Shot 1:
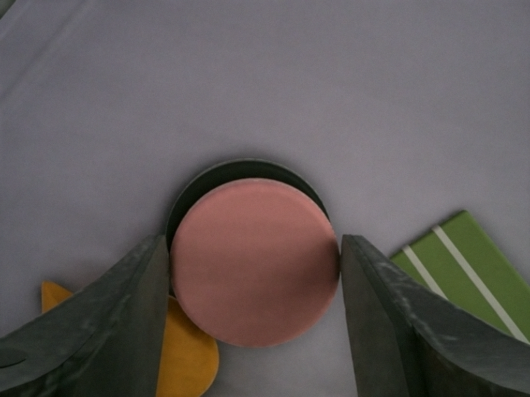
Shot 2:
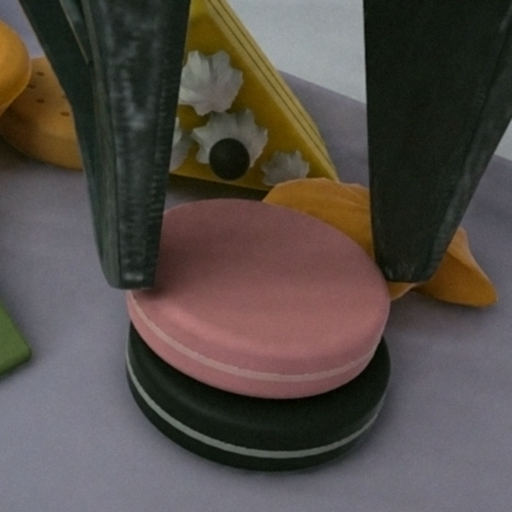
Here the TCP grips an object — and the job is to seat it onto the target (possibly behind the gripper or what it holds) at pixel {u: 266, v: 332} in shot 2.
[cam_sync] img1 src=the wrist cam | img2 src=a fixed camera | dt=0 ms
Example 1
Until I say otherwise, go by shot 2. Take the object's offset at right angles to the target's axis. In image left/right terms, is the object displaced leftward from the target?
Yes
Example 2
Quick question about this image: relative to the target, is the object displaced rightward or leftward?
It's displaced leftward.
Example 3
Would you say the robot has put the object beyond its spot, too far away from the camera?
Yes
